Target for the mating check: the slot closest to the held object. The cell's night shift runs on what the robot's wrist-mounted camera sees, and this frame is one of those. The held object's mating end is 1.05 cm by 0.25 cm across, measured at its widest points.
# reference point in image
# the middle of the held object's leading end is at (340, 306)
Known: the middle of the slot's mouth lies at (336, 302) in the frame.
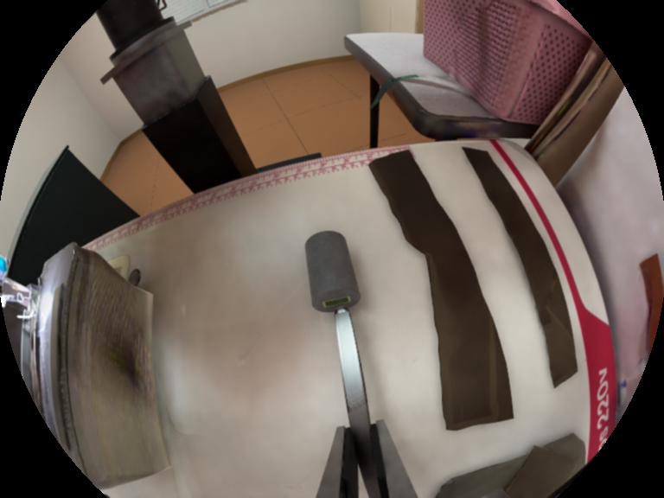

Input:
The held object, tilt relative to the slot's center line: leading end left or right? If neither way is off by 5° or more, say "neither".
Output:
neither
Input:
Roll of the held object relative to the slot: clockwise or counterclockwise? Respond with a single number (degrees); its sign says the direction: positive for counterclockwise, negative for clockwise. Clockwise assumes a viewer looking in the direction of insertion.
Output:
9.2
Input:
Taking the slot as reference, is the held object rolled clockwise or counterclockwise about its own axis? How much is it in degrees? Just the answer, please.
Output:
Counterclockwise, 9.2°
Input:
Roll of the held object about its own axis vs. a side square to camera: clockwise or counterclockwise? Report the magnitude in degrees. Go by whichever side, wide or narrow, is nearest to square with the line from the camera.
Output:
Counterclockwise, 11.8°
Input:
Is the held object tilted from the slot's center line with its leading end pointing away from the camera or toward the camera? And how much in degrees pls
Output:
Away, 0.2°
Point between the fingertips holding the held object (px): (364, 442)
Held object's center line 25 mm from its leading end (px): (347, 345)
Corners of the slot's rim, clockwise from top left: (323, 302), (348, 296), (349, 301), (325, 306)
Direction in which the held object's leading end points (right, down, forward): [-0.14, -0.76, 0.64]
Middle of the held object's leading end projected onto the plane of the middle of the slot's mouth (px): (339, 302)
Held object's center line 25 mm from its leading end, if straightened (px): (348, 345)
